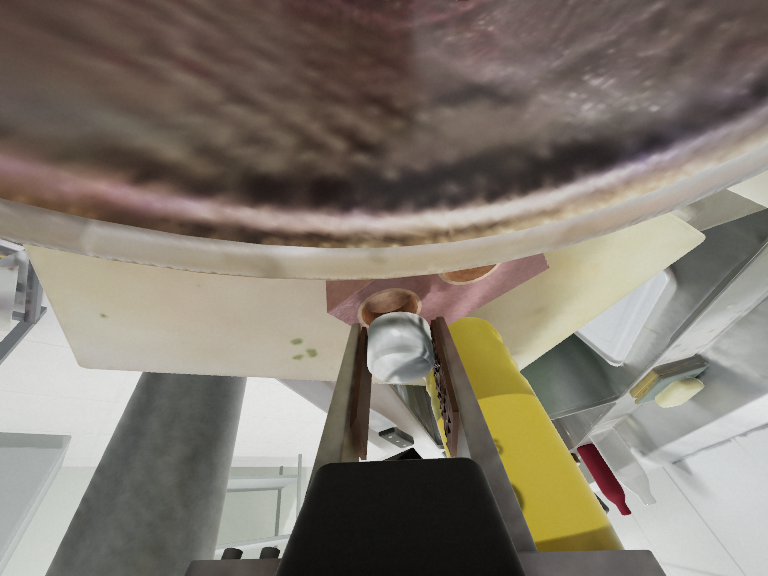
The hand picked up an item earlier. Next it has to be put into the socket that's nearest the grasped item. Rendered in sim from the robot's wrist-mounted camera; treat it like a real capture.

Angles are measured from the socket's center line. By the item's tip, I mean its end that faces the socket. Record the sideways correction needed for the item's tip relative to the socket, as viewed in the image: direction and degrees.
Left, 9°

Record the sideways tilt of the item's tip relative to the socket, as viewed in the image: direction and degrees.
Right, 9°

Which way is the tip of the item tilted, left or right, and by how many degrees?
Right, 9 degrees

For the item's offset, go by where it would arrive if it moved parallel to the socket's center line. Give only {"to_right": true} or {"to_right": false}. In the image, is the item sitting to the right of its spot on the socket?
{"to_right": true}

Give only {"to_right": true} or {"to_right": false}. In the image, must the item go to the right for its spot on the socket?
{"to_right": false}

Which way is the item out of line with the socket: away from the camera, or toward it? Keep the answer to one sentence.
It is out of line toward the camera.

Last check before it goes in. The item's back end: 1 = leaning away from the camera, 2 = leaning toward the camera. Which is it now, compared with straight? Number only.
2

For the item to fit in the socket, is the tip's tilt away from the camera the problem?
Yes
